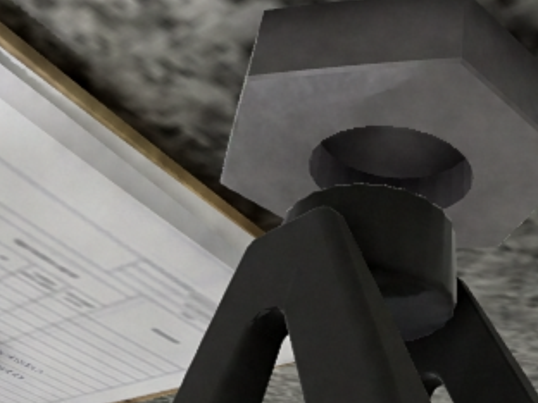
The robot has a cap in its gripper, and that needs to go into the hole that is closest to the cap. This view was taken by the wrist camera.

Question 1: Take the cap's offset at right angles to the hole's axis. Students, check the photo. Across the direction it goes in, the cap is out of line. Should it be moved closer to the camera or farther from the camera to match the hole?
Farther
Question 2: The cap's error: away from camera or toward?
Toward the camera.
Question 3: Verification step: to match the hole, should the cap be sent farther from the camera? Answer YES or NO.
YES
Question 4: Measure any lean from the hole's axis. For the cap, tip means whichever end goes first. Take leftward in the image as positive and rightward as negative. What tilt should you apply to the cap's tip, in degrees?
-3°
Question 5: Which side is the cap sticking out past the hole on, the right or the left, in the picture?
left
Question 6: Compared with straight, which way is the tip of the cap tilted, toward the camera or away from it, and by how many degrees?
Away from the camera, 3°
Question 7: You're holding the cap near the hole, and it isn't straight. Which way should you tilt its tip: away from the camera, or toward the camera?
toward
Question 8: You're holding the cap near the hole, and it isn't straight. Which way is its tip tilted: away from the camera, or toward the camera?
away
